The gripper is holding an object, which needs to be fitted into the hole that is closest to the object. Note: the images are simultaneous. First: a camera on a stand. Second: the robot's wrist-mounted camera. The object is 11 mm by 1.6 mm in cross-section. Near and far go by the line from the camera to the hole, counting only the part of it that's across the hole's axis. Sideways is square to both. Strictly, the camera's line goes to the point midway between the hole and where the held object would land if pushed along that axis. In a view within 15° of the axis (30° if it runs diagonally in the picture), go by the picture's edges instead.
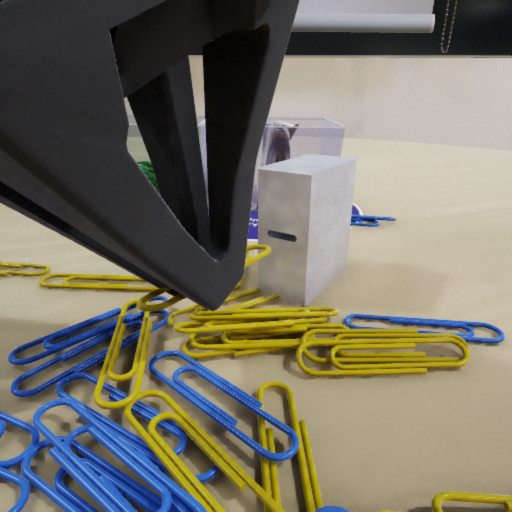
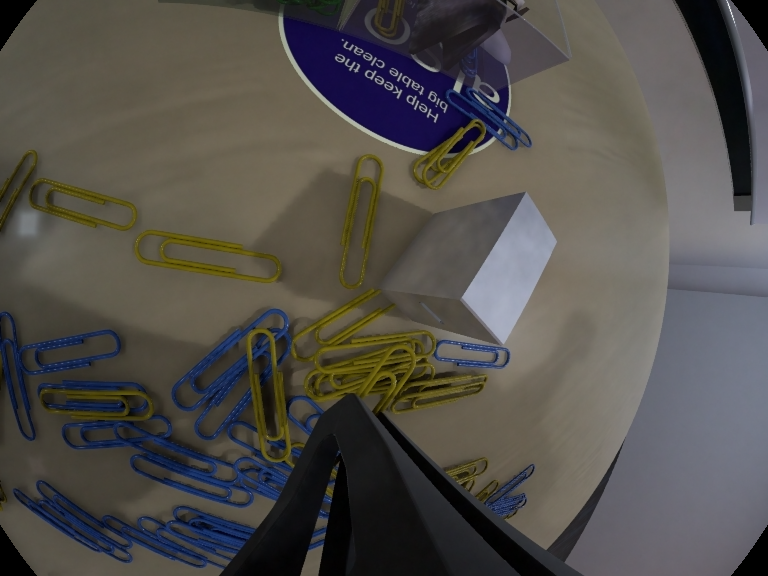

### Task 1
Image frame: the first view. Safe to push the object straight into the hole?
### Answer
No. Twist the object 8 deg clockwise, as seen from its rear end. Then guide it straight in.

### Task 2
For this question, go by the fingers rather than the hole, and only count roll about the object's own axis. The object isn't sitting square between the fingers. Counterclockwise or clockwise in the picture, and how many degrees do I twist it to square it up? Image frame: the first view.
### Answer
Clockwise, 8°

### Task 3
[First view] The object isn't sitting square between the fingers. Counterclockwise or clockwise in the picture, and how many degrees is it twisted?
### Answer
Counterclockwise, 8°
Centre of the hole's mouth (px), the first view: (281, 236)
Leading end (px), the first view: (263, 246)
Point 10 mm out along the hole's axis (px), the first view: (266, 244)
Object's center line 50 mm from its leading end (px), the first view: (145, 308)
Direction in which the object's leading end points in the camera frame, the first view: [0.55, -0.30, 0.78]
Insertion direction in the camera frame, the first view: [0.55, -0.32, 0.77]
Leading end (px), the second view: (410, 347)
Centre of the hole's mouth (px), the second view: (432, 313)
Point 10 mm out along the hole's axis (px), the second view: (413, 339)
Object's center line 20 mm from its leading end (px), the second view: (370, 401)
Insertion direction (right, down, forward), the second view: [0.59, -0.77, 0.24]
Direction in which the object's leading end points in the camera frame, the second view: [0.59, -0.77, 0.25]
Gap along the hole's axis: 12.5 mm
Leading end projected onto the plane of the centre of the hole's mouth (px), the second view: (433, 314)
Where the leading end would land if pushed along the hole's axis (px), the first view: (282, 235)
